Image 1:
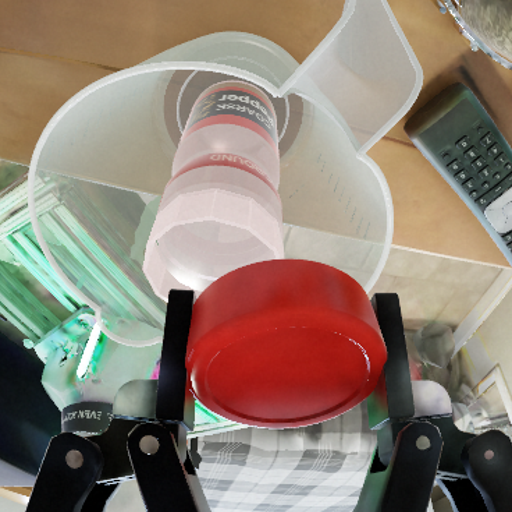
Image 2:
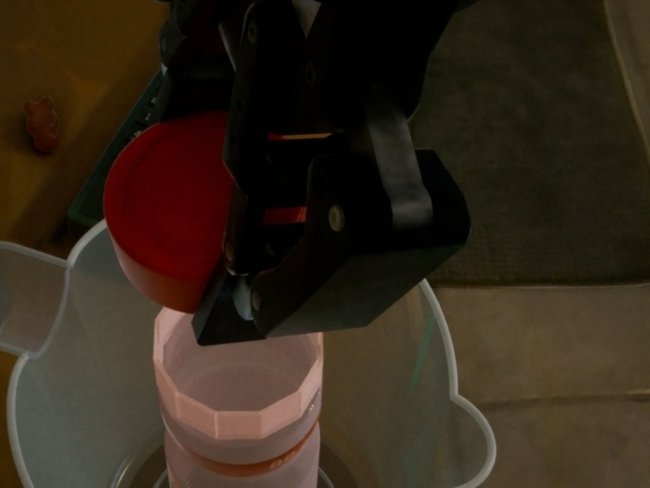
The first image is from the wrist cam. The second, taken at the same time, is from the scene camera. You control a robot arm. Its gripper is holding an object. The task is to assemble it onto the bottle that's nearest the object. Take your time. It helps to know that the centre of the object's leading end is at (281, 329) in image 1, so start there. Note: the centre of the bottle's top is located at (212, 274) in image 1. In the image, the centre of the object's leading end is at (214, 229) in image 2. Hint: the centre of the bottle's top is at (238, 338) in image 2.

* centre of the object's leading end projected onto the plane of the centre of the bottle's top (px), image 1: (279, 276)
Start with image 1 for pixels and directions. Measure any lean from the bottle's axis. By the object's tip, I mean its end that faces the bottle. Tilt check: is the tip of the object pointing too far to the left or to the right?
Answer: left
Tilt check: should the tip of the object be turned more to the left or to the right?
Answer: right
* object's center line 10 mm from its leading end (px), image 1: (284, 355)
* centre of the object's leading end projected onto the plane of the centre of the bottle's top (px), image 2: (216, 272)
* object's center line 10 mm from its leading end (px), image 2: (209, 209)
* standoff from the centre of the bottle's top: 23 mm
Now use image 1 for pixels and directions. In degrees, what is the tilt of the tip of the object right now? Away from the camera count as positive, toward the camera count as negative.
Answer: +5°
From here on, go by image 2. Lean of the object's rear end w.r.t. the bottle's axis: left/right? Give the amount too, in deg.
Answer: 5 deg left
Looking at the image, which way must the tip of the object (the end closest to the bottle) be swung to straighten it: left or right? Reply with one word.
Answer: left
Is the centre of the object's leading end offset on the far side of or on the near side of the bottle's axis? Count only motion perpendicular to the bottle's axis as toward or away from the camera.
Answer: far side
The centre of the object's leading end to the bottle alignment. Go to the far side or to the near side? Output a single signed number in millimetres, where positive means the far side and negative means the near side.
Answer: -22
